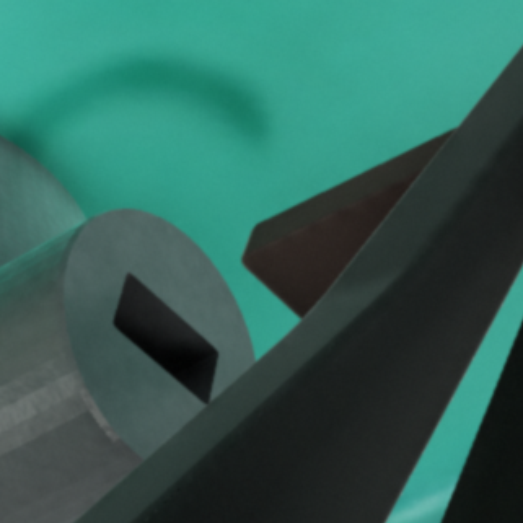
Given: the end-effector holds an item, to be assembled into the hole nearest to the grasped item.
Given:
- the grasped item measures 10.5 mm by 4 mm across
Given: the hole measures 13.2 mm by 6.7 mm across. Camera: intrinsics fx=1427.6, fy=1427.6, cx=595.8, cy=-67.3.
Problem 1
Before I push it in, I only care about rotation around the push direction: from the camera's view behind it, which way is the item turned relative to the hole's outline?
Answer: Clockwise
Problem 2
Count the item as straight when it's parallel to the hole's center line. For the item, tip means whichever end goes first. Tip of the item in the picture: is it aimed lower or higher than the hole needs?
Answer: higher
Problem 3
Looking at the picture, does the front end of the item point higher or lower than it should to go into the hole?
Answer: higher
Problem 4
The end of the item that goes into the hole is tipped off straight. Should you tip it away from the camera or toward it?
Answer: toward
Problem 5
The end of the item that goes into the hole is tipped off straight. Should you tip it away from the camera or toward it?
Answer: toward
